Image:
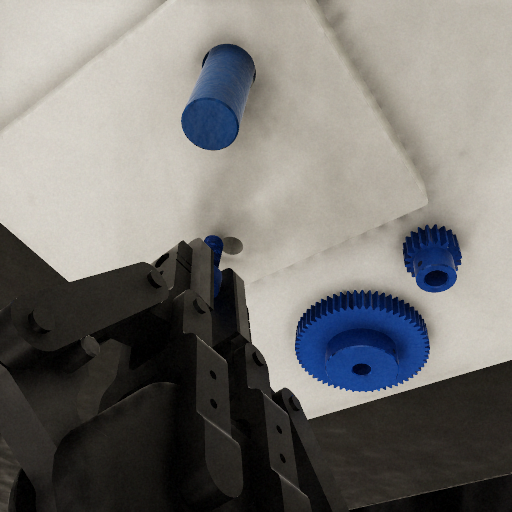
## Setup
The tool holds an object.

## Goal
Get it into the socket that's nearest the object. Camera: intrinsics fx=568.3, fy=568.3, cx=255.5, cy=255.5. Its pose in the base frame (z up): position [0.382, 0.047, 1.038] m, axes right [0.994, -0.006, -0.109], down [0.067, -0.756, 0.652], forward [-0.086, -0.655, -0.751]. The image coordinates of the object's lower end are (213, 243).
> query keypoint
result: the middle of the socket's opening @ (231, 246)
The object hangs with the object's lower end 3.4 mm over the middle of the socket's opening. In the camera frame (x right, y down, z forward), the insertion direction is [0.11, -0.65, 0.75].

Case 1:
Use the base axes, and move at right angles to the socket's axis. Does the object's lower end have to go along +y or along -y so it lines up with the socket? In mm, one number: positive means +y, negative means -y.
-4
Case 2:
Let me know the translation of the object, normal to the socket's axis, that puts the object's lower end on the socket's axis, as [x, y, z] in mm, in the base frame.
[6.3, -3.9, 0.0]
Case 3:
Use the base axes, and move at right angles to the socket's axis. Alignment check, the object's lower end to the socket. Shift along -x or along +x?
+x
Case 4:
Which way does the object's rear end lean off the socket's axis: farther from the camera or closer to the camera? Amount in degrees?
Closer, 2°
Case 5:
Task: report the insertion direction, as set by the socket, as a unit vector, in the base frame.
[0.00, 0.00, -1.00]
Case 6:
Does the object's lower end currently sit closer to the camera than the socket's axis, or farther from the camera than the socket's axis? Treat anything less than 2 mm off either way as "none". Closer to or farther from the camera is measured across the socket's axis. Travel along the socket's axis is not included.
Closer
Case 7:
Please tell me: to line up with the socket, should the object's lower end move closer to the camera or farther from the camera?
Farther
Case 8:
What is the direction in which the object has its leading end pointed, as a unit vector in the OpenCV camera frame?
[0.10, -0.63, 0.77]
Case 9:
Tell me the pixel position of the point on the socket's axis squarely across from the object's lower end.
(230, 251)
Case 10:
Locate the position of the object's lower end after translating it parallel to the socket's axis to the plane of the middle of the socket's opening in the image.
(215, 237)
